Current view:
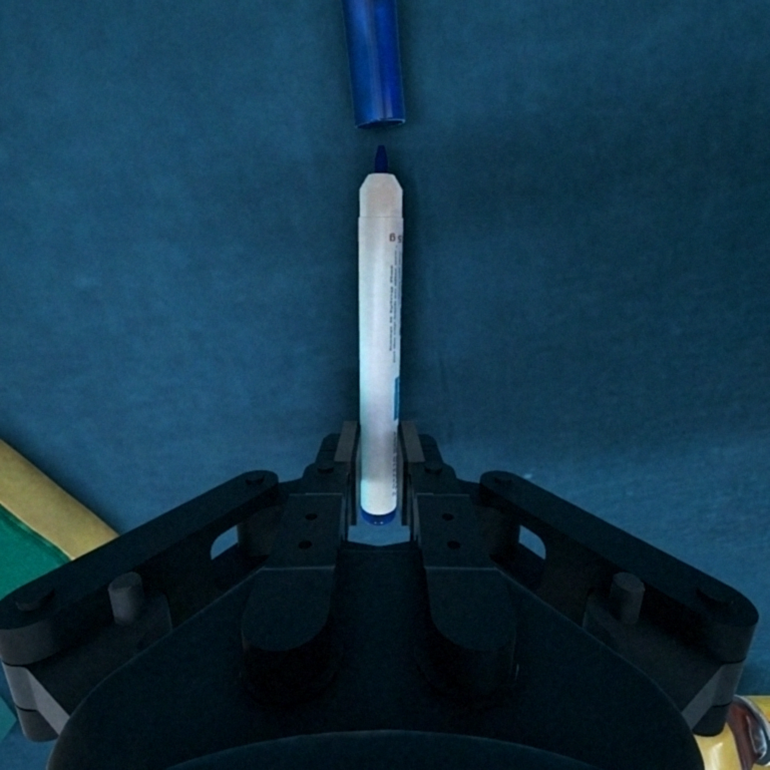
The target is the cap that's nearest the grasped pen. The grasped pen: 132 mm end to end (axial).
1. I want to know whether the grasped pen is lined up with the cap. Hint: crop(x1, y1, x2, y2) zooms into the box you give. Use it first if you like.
crop(290, 110, 460, 280)
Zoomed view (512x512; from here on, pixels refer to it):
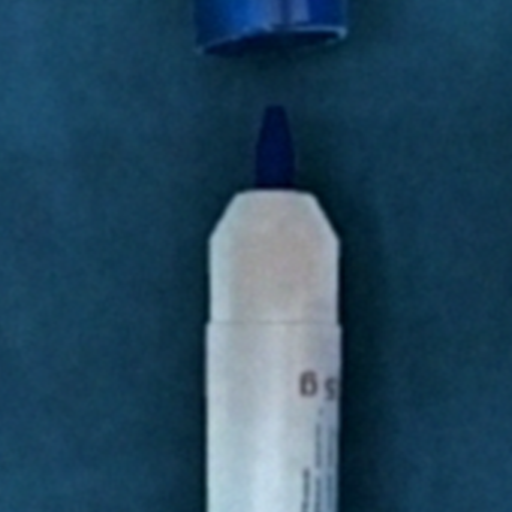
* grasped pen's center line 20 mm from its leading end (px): (273, 324)
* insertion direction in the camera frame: [-0.11, -0.90, -0.42]
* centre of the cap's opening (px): (271, 43)
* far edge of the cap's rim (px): (272, 53)
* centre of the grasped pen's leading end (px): (275, 108)

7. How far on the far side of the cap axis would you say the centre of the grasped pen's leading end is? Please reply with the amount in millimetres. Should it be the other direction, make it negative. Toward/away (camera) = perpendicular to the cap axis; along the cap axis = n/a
-0.1

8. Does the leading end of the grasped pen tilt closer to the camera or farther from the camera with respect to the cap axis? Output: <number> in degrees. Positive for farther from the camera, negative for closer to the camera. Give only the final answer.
7
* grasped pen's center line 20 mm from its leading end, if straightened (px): (295, 323)

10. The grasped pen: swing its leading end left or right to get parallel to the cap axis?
left

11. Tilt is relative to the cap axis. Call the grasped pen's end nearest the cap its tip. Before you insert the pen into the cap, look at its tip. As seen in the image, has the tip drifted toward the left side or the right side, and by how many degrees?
The right side, 7 degrees
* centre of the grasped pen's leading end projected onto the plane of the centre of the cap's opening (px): (268, 43)
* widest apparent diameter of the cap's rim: 140 px
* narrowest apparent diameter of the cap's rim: 21 px
